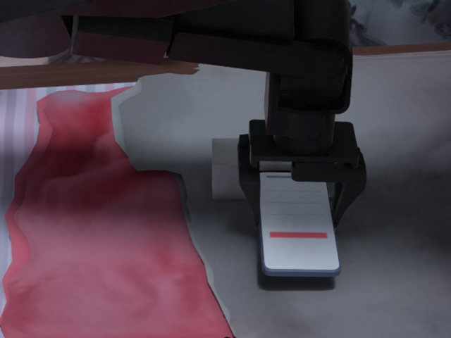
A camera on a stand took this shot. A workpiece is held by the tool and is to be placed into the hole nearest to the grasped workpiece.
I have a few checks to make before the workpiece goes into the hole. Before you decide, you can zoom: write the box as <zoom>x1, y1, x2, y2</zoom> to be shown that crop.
<zoom>210, 100, 410, 300</zoom>
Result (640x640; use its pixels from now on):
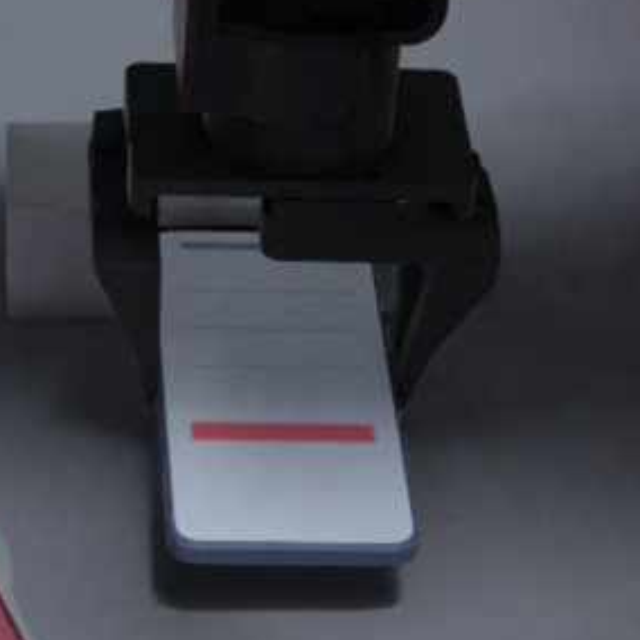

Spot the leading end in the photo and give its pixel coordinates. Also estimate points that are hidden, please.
(257, 240)

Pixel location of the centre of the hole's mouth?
(252, 238)

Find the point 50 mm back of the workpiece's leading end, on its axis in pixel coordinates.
(268, 330)

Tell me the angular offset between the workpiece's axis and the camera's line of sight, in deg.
36°

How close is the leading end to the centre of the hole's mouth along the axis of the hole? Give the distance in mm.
5 mm

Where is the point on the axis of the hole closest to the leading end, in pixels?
(253, 247)

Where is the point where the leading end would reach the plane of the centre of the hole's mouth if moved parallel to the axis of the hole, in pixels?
(256, 230)

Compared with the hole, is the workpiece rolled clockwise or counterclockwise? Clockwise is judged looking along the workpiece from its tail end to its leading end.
Clockwise

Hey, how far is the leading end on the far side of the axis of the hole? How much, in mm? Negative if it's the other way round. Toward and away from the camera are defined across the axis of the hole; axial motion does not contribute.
-3

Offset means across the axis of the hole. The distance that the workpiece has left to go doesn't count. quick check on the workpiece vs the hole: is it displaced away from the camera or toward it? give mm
toward the camera, 3 mm

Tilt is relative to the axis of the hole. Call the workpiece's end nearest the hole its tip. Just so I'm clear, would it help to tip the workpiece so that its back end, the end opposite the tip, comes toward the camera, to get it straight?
Yes
